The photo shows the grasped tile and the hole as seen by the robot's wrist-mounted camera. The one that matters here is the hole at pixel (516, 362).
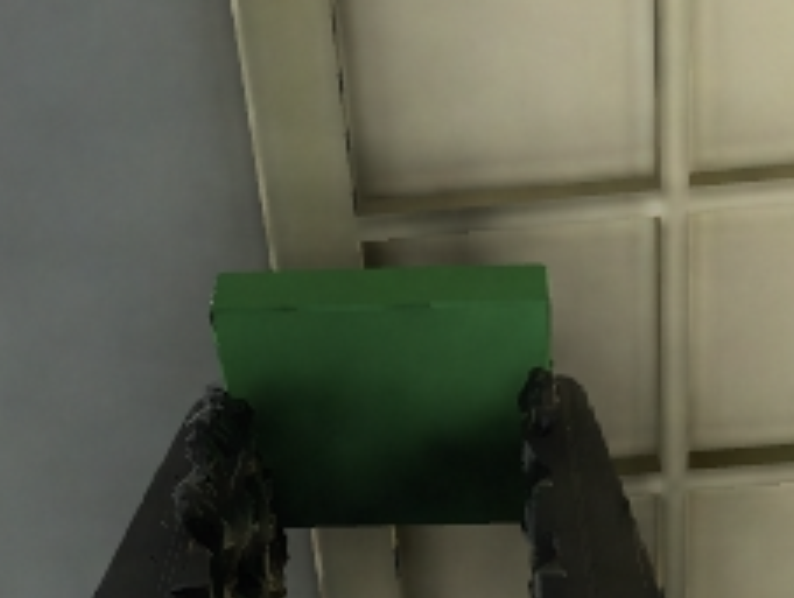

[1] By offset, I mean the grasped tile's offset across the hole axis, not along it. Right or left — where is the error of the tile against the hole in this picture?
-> Left

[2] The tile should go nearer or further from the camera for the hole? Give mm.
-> Further, 6.5 mm.

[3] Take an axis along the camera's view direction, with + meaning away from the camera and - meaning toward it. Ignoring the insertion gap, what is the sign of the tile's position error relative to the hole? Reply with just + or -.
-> -

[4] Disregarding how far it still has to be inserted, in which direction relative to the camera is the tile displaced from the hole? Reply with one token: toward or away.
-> toward

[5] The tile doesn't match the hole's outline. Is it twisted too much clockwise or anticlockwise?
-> clockwise

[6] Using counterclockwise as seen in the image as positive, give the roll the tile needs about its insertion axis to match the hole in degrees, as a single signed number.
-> 2

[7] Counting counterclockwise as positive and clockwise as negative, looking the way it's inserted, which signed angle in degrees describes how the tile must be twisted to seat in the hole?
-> 2°

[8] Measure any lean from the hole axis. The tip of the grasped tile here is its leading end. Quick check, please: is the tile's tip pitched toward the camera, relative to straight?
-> Yes

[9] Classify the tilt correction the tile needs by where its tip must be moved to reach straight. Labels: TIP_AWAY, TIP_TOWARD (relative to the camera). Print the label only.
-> TIP_AWAY

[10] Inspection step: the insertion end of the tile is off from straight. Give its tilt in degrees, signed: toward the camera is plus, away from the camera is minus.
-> 16°
